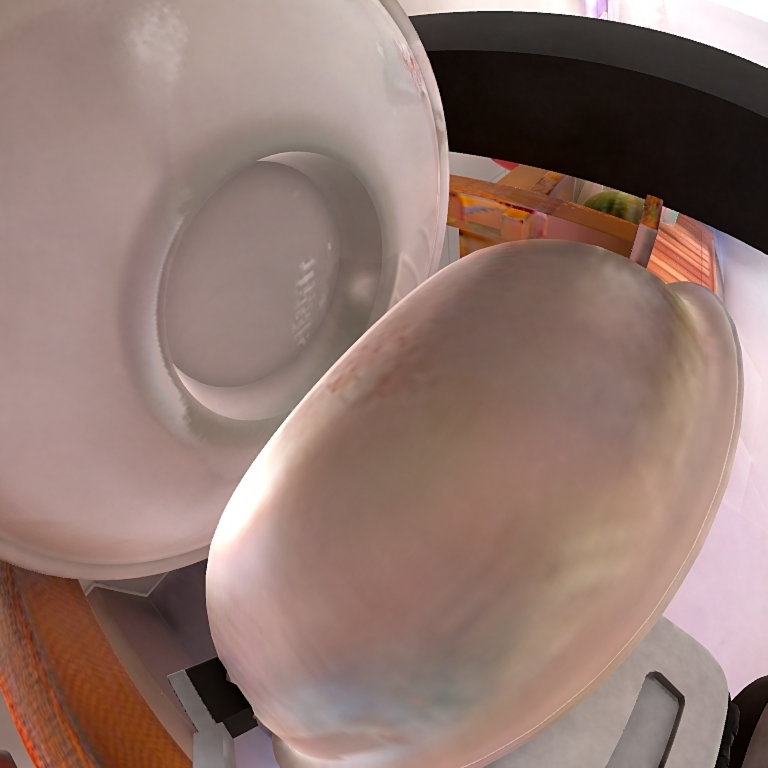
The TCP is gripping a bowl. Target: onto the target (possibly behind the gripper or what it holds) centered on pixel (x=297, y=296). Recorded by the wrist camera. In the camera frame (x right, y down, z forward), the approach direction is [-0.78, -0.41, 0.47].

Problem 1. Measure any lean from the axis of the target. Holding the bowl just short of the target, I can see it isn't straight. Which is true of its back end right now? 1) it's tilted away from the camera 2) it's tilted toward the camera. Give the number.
1

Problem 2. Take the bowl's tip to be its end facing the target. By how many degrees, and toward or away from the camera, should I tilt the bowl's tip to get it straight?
19 degrees, away from the camera.

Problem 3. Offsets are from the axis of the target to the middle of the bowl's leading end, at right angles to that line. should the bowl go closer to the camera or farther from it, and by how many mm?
closer to the camera, 22.9 mm

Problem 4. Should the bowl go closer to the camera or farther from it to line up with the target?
Closer

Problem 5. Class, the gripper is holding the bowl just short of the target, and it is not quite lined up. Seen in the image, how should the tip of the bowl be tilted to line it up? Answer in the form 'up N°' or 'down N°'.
down 14°

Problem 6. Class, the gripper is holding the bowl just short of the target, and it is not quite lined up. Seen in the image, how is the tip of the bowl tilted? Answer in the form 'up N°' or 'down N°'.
up 14°
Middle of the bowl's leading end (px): (359, 412)
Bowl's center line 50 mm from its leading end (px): (451, 494)
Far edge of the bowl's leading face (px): (391, 403)
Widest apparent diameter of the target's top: 327 px
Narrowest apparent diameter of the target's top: 242 px
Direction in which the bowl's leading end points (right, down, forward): [-0.74, -0.65, 0.14]
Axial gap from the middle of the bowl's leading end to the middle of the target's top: 38.8 mm
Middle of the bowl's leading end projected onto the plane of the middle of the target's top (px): (296, 374)
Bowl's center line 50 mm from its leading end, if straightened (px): (465, 473)
